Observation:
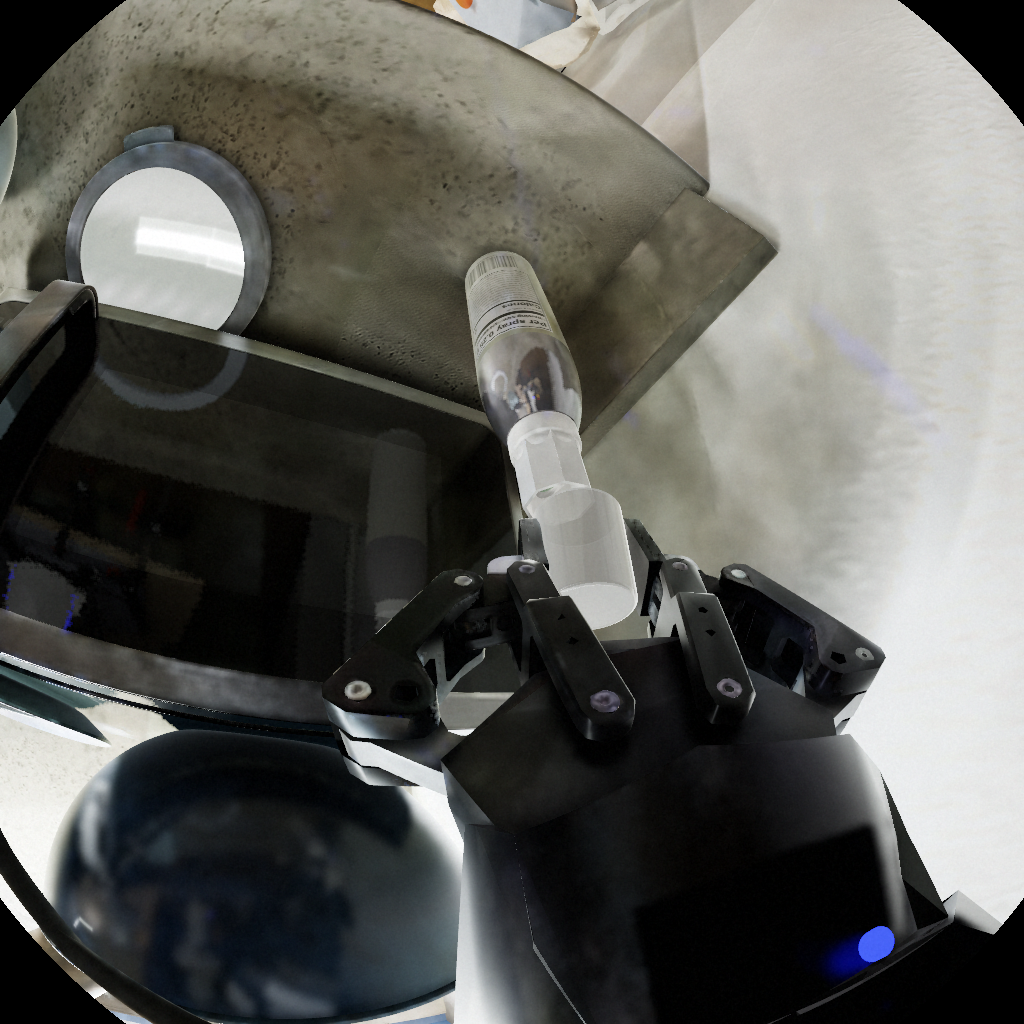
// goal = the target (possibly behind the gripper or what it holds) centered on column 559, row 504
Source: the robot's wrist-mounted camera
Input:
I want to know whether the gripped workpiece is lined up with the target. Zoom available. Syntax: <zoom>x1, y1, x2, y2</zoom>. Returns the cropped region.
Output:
<zoom>430, 450, 640, 660</zoom>
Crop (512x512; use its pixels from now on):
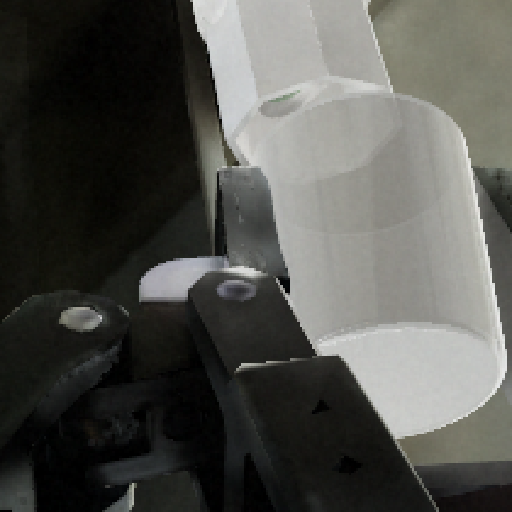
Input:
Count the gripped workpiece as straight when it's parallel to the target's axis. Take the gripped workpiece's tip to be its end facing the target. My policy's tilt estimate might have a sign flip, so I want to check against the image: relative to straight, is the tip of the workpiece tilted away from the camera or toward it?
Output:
The tip is tilted away from the camera.
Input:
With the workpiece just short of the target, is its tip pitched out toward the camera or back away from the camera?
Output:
Back away from the camera
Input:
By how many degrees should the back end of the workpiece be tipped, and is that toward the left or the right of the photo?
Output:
5°, toward the right.
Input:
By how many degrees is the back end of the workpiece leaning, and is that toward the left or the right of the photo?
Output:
5°, toward the left.
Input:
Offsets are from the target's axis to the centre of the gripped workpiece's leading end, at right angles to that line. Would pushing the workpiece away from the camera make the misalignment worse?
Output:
Yes
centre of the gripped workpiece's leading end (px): (358, 169)
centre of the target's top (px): (315, 133)
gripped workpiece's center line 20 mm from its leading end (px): (374, 269)
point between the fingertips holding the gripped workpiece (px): (359, 224)
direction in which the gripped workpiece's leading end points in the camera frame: [-0.02, -0.74, 0.67]
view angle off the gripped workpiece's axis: 49°
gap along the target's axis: 7.8 mm
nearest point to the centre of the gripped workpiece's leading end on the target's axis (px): (325, 171)
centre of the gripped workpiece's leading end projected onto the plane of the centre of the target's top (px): (348, 131)
